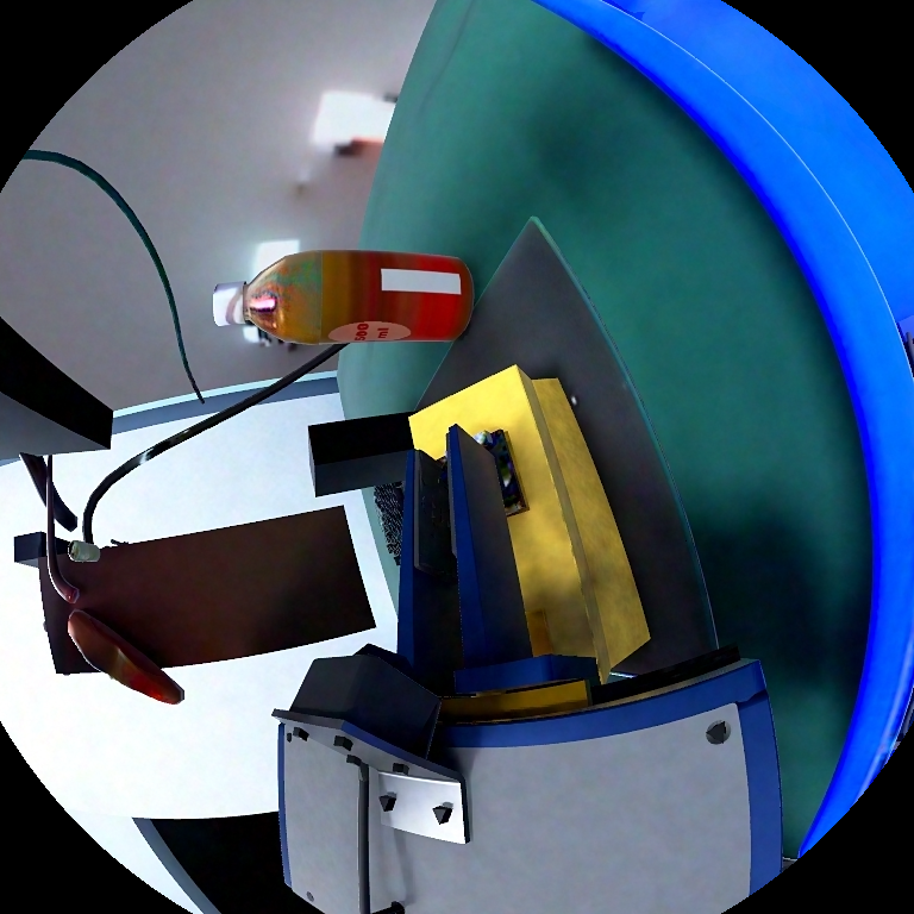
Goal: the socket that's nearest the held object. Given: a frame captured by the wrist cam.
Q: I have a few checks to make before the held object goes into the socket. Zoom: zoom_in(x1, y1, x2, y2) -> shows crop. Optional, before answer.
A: zoom_in(410, 430, 570, 590)
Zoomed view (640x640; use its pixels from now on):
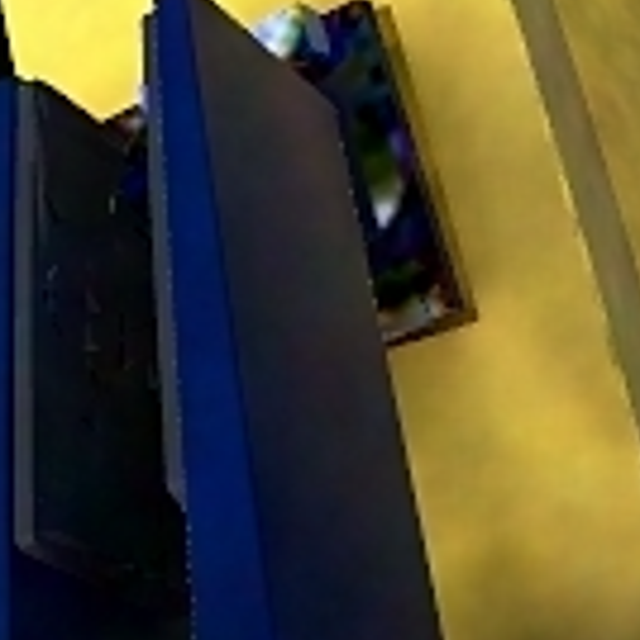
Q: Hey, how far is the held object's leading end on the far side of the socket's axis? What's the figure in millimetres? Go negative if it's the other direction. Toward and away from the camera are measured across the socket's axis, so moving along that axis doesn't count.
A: 0.4
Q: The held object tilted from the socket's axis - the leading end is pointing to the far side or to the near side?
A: near side
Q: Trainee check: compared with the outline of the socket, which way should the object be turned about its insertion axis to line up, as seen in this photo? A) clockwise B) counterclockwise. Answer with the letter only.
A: A
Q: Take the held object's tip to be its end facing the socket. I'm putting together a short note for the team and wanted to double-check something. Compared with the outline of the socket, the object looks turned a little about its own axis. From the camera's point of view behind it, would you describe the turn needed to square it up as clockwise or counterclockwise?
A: Clockwise
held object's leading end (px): (277, 210)
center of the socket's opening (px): (287, 209)
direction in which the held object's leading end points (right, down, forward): [0.55, 0.17, 0.82]
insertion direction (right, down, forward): [0.51, 0.14, 0.85]
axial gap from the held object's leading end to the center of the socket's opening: 1.7 mm
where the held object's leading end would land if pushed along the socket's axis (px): (284, 212)
